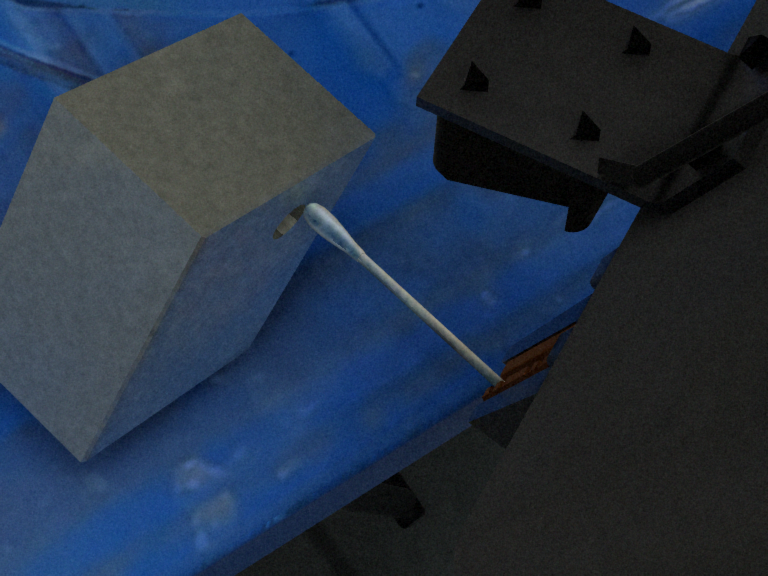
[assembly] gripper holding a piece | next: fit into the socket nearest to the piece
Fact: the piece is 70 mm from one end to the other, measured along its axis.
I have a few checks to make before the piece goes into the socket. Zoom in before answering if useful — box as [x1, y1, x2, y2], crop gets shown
[220, 100, 430, 310]
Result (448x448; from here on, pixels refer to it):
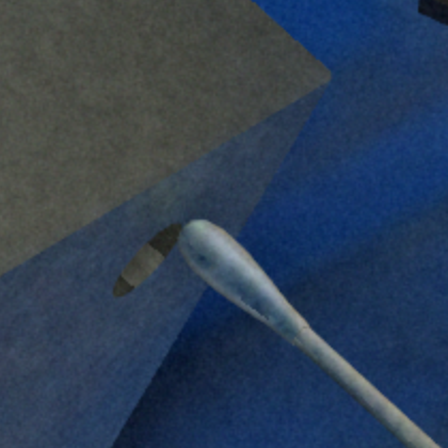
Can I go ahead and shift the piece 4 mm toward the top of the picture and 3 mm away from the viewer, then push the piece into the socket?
No. That move goes the wrong way. Swing the piece's back end 7° away from the viewer, pivoting on its leading end. Move the piece 4 mm toward the bottom of the picture and 3 mm away from the viewer. Then slide it straight in.
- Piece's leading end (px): [185, 228]
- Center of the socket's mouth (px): [147, 260]
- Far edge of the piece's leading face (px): [190, 234]
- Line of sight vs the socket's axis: 76°
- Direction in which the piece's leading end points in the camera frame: [-0.70, -0.64, 0.31]
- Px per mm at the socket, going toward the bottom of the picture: 11.1
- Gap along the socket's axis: 1 mm
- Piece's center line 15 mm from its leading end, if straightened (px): [305, 339]
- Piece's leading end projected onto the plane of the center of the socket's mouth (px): [174, 219]
